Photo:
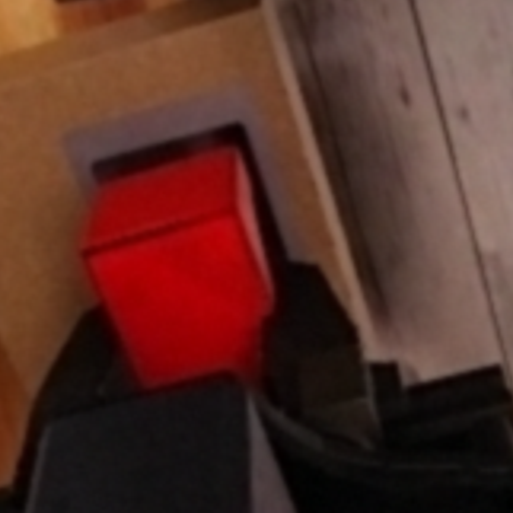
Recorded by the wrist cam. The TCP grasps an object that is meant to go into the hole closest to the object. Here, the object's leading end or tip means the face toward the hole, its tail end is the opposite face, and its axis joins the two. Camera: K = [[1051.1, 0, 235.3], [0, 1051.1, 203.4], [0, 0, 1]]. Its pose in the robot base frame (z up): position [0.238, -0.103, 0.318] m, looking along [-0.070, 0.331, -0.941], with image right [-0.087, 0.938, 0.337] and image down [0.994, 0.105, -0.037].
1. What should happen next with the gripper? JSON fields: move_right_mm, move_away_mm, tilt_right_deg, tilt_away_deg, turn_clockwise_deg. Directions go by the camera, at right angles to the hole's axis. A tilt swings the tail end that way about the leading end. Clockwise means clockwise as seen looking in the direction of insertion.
{"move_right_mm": -1.0, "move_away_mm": 3.2, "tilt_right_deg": -3, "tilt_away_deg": 3, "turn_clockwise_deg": 0}
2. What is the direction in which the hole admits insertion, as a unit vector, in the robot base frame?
[-0.50, 0.30, -0.81]
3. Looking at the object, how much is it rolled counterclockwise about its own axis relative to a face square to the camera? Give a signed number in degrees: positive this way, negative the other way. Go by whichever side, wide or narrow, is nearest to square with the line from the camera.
21
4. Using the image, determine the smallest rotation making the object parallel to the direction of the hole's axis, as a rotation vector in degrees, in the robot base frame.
[2, 3, 0]
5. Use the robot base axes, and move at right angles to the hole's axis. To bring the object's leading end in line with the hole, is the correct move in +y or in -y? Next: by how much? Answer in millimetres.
-y, 0.6 mm
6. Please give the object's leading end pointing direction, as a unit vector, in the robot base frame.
[-0.46, 0.27, -0.84]
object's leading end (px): [215, 292]
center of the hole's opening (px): [213, 273]
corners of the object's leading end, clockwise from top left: [97, 185], [236, 142], [322, 390], [196, 424]
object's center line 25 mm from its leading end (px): [211, 356]
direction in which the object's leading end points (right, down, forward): [0.00, -0.40, 0.92]
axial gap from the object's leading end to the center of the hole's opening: 13.3 mm
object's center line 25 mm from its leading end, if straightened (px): [205, 361]
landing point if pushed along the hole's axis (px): [219, 261]
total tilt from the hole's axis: 4°
